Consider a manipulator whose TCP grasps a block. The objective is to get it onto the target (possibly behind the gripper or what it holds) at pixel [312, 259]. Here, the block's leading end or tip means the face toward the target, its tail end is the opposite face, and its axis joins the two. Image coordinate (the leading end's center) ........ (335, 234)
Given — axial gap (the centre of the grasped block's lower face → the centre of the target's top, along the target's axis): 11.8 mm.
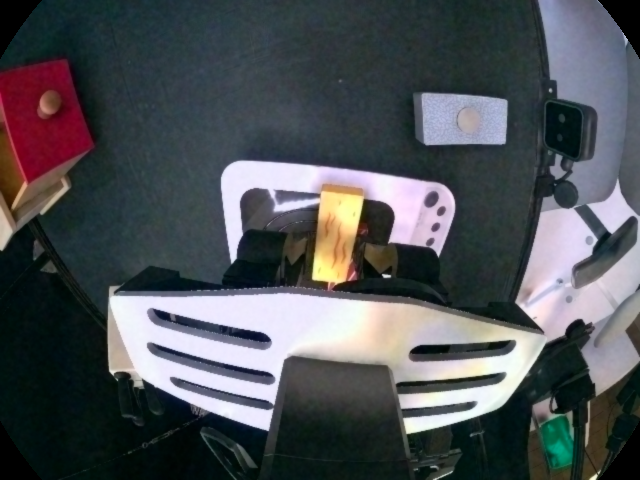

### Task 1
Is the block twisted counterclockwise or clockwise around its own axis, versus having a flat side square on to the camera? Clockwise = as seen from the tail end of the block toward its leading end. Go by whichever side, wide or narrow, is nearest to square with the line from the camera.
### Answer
Clockwise
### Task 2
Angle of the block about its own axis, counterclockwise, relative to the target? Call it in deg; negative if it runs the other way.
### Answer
0
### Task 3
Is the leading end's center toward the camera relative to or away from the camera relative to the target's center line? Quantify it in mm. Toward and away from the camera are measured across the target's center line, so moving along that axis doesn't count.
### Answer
Toward, 34.1 mm
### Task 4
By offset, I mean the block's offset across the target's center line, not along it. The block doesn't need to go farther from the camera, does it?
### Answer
Yes, it does.
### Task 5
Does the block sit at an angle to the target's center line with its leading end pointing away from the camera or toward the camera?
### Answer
Toward
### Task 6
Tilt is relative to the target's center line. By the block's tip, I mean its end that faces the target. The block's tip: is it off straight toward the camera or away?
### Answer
Toward, by 5°.
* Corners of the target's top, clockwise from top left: (218, 159), (427, 181), (377, 324), (238, 308)
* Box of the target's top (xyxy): [218, 159, 427, 324]
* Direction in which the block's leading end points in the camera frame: [0.08, -0.63, 0.77]
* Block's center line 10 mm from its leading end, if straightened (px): (334, 242)
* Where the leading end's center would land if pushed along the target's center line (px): (335, 225)
